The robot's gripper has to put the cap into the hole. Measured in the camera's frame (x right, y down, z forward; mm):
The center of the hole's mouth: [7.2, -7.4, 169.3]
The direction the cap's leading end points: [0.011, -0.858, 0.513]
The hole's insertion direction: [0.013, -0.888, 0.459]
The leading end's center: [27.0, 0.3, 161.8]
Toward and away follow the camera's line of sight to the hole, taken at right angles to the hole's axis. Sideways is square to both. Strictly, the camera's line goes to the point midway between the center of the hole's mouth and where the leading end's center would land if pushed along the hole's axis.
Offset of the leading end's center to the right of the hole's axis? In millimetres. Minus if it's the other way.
+20.1
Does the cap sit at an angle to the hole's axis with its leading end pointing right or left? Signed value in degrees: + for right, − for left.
-0.5
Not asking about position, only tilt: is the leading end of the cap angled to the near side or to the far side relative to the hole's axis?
far side
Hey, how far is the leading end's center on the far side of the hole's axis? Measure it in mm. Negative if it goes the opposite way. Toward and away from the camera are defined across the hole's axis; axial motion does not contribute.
-0.8
